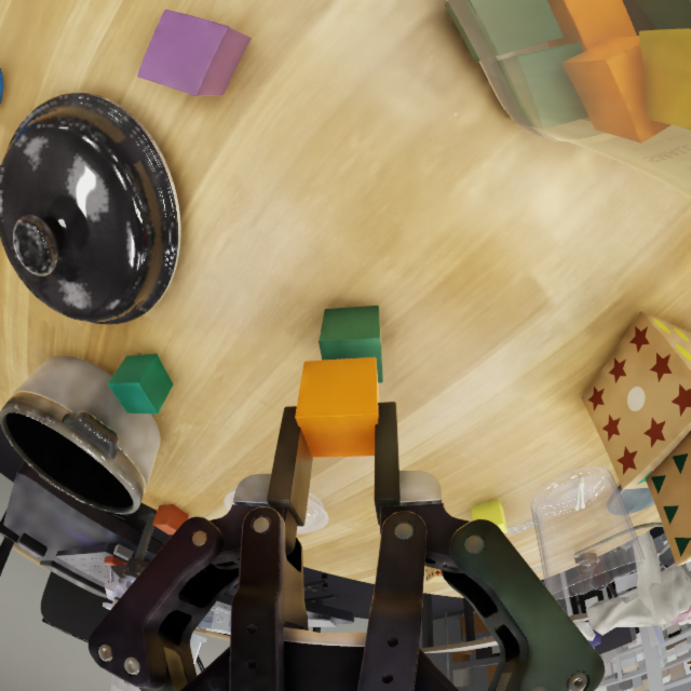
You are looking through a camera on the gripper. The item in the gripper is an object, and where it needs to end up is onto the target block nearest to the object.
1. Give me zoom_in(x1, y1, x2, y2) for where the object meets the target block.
zoom_in(230, 260, 420, 450)
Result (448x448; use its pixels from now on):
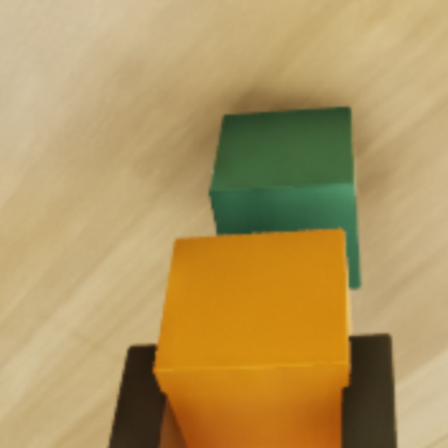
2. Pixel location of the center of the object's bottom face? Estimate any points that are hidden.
(268, 288)
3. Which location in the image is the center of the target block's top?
(288, 243)
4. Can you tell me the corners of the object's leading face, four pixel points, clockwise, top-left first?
(173, 236), (344, 226), (352, 333), (203, 339)
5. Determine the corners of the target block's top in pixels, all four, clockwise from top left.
(207, 191), (355, 183), (362, 291), (228, 297)
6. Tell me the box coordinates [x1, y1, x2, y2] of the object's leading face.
[173, 226, 352, 339]
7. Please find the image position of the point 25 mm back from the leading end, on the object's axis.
(261, 418)
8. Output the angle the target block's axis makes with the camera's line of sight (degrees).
41°
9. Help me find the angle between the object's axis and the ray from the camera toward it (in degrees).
49°
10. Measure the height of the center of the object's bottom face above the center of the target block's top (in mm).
16.4 mm
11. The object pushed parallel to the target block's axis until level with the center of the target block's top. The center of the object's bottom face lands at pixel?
(273, 223)
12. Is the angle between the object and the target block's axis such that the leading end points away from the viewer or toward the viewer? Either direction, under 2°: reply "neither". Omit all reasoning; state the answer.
toward
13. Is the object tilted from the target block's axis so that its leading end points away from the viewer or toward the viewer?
toward
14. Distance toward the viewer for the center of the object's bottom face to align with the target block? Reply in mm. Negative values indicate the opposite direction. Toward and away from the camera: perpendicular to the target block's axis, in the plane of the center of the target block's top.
-4.5
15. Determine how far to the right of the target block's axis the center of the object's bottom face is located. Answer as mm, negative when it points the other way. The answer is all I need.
-2.9
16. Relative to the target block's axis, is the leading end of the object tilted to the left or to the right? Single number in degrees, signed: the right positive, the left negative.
-1
